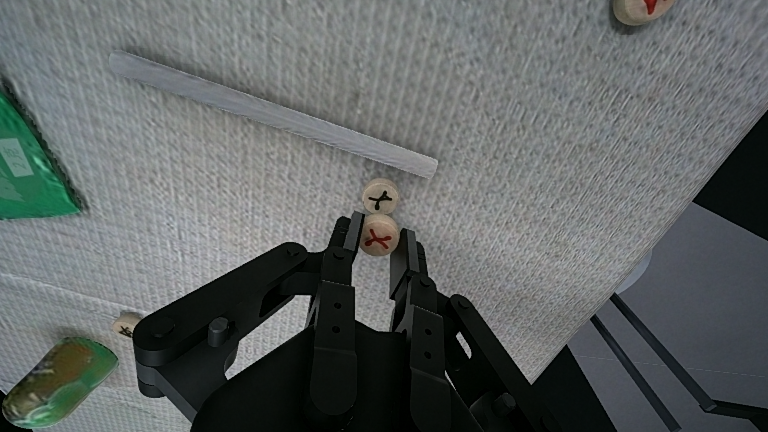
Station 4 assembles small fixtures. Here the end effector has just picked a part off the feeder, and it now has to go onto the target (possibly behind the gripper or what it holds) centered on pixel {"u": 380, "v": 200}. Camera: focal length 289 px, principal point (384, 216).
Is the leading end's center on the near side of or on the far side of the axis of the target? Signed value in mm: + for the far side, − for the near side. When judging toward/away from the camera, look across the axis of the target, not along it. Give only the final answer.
8
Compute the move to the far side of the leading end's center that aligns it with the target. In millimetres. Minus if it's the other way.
-8
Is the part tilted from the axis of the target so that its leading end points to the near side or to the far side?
far side
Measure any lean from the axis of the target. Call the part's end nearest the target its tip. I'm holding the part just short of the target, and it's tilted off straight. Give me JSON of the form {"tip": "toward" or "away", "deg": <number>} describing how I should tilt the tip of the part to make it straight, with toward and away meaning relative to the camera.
{"tip": "toward", "deg": 5}
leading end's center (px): (378, 230)
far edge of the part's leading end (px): (376, 247)
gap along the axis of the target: 23 mm
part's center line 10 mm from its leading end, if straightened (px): (377, 240)
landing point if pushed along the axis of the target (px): (380, 211)
